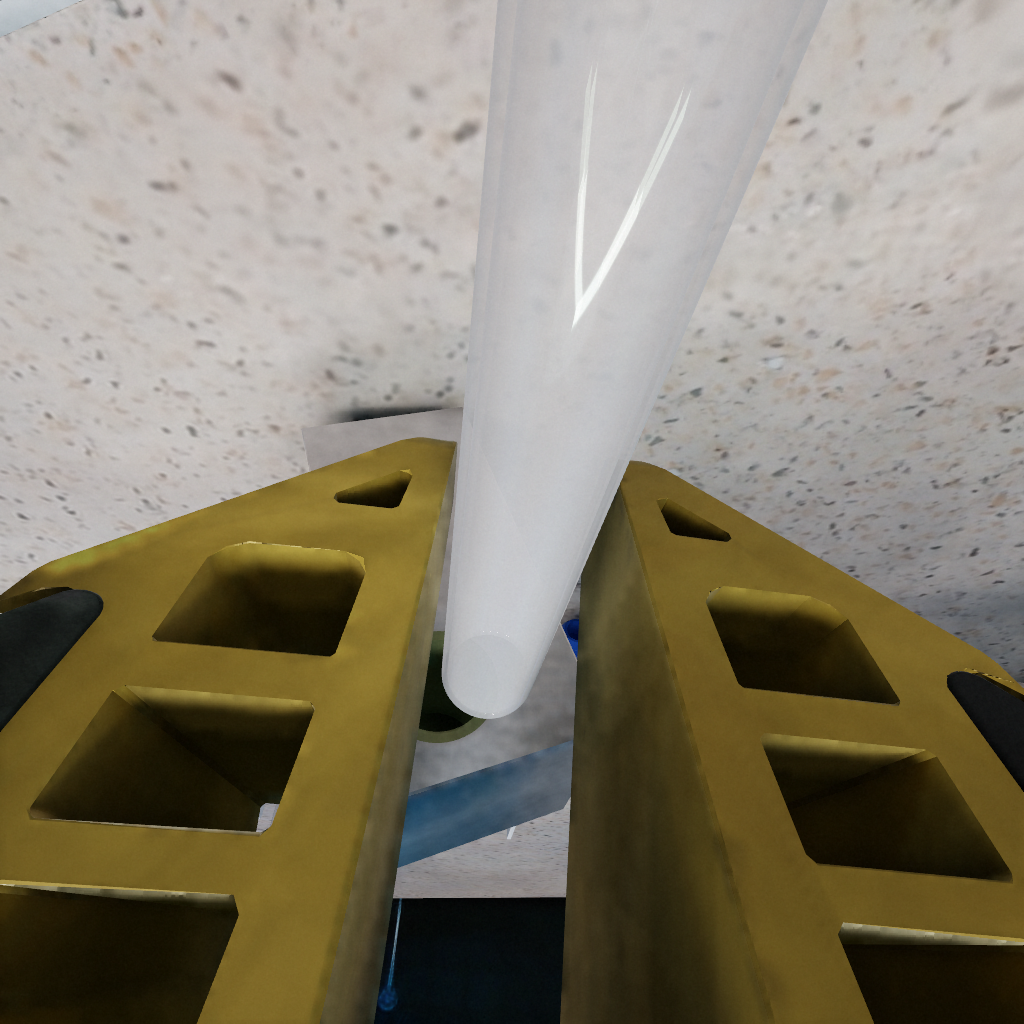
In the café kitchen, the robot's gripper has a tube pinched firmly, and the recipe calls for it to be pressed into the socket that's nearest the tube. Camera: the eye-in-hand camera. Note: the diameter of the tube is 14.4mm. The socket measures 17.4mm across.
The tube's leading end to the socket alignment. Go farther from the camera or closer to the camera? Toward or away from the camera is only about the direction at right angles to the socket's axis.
Farther
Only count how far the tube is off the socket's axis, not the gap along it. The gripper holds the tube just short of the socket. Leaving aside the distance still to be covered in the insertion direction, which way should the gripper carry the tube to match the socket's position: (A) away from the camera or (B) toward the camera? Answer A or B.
A
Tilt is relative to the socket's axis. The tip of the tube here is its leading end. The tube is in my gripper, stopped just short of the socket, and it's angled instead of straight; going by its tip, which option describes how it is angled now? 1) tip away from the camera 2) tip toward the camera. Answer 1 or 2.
1
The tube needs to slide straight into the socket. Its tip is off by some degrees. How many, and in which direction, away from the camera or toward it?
6.0 degrees, away from the camera.
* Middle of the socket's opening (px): [438, 683]
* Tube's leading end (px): [487, 673]
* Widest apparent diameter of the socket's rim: 98 px
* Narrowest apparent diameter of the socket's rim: 91 px
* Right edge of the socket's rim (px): [487, 688]
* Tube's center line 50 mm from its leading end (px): [536, 476]
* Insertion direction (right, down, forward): [-0.12, 0.65, 0.75]
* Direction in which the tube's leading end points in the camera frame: [-0.12, 0.57, 0.81]
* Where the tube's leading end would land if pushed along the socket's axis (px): [480, 710]
